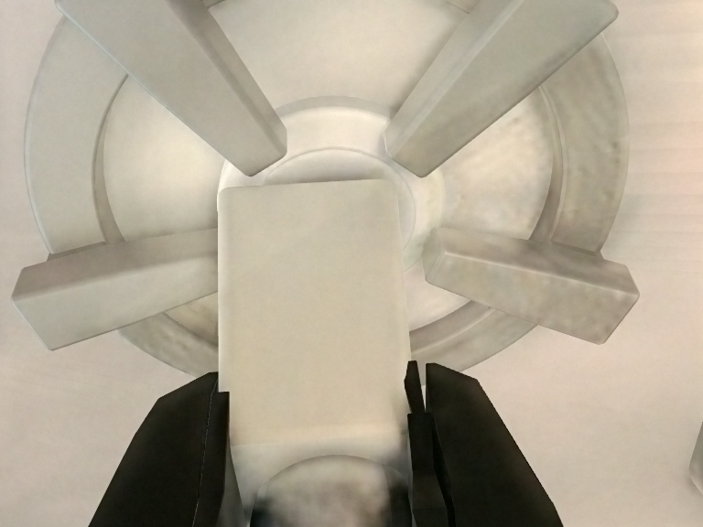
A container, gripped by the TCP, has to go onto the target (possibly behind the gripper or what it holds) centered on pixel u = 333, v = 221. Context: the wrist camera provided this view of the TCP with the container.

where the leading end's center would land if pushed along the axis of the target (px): (311, 221)
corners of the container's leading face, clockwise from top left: (216, 186), (396, 176), (393, 299), (237, 309)
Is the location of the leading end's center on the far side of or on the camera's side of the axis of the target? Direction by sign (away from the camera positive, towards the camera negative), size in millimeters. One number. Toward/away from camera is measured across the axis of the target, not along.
0
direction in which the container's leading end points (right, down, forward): [-0.07, -0.69, 0.72]
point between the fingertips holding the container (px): (319, 422)
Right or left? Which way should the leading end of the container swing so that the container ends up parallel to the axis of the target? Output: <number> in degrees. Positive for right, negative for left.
1
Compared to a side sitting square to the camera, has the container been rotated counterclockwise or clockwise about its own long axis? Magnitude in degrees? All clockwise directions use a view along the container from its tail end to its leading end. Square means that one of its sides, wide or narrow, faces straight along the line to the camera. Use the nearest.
1° counterclockwise
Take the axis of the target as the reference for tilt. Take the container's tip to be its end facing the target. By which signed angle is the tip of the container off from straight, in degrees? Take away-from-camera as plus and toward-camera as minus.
-4°
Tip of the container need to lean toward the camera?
No
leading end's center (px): (311, 247)
